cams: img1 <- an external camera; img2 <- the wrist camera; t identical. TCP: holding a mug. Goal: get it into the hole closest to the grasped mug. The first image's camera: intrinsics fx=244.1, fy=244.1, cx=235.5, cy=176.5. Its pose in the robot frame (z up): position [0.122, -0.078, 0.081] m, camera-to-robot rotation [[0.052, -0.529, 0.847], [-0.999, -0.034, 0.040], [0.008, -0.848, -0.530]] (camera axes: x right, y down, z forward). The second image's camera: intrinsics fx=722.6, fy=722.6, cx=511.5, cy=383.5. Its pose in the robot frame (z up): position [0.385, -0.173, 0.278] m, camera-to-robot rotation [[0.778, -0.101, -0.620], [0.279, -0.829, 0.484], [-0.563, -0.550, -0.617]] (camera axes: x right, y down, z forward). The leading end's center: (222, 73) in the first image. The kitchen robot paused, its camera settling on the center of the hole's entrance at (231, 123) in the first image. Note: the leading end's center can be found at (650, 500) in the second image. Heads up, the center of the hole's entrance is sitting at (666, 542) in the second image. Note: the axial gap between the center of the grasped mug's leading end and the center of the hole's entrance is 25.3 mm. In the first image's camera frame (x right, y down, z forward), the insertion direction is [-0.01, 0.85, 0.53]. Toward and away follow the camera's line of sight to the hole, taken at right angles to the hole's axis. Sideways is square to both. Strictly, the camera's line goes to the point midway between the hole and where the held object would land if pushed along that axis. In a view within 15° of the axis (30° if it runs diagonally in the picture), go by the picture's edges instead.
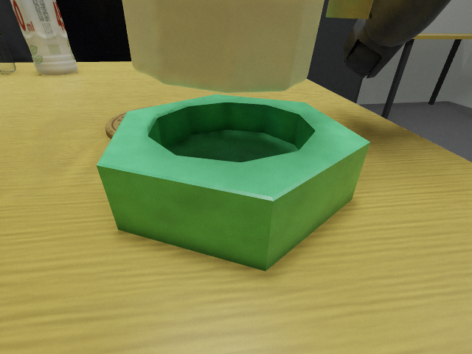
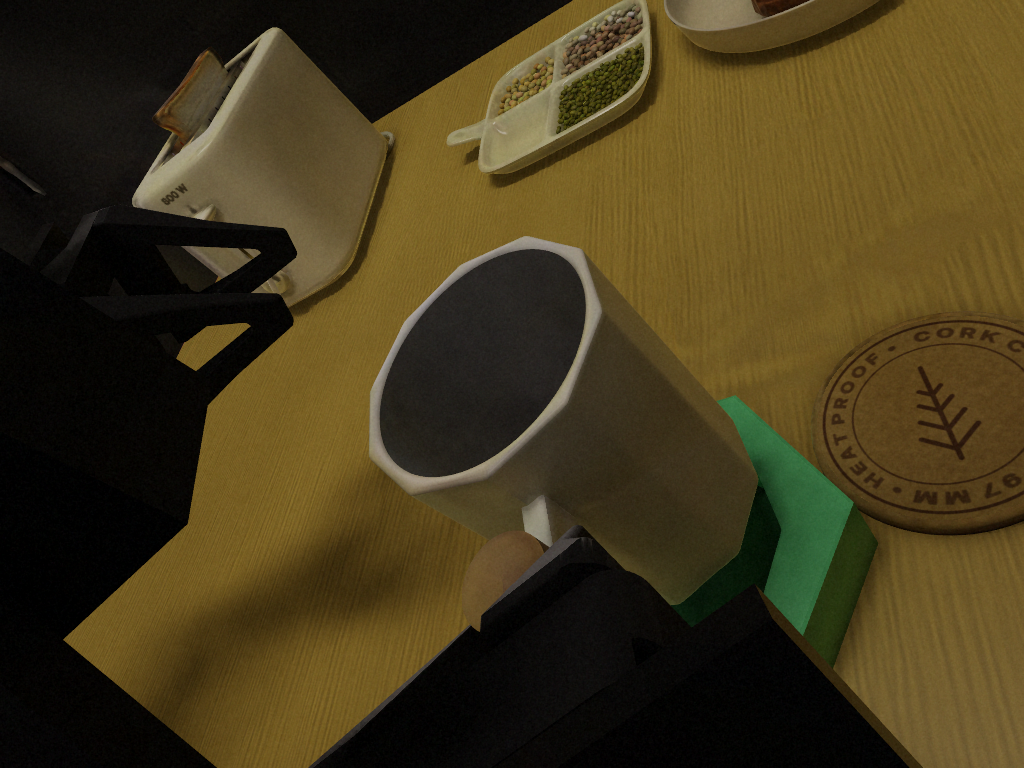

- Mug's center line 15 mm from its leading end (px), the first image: (223, 39)
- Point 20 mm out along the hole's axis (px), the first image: (231, 85)
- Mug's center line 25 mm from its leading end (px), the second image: (615, 473)
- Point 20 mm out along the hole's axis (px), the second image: (643, 519)
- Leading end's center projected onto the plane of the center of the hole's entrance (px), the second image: (678, 529)
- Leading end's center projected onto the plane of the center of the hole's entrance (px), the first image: (223, 121)
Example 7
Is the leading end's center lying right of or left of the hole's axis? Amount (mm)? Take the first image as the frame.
4.9 mm left
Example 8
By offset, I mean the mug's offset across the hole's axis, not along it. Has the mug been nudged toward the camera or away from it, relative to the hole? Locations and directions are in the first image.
Away from it
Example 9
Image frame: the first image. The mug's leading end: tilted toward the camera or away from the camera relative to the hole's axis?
Away
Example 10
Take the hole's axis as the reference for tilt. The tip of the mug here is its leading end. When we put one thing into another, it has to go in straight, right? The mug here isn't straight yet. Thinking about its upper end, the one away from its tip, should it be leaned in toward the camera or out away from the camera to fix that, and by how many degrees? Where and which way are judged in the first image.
Out away from the camera, 2 degrees.
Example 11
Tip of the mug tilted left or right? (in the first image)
Left
